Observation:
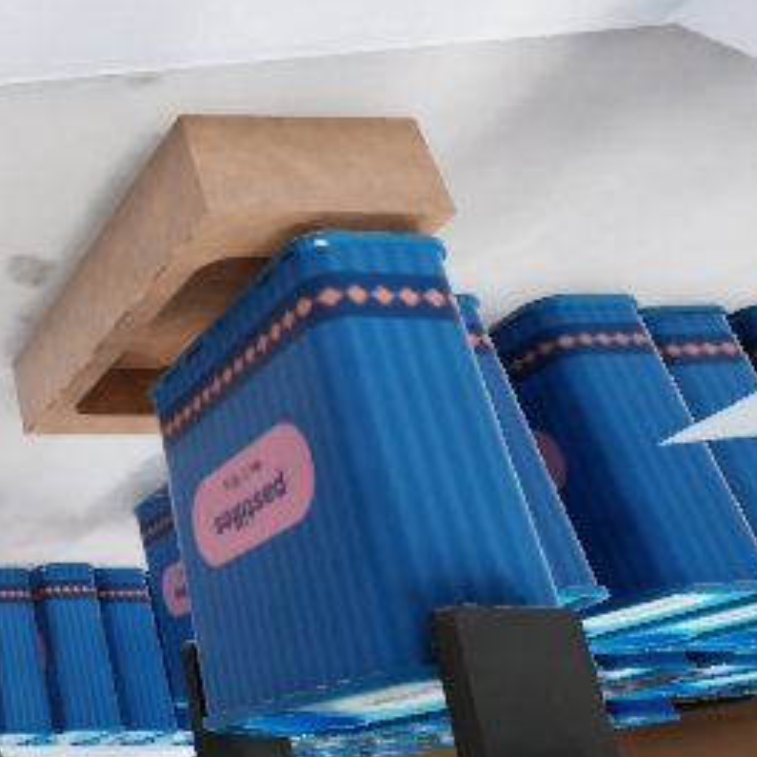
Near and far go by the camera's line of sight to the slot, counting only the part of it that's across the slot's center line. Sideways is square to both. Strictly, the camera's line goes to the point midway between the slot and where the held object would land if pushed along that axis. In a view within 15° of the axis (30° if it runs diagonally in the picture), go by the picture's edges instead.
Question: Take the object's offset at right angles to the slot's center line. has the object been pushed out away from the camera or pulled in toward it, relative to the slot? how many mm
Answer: pulled in toward the camera, 9.5 mm
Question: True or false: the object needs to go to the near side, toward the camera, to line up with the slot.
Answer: False
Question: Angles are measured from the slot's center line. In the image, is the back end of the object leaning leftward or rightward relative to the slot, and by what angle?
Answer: Leftward, 3°
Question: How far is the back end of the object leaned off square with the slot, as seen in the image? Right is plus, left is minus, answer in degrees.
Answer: -3°
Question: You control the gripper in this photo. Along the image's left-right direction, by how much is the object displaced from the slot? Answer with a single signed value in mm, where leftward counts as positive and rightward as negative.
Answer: -18.5 mm
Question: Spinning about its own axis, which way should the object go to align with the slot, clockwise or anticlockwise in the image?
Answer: It should go clockwise.
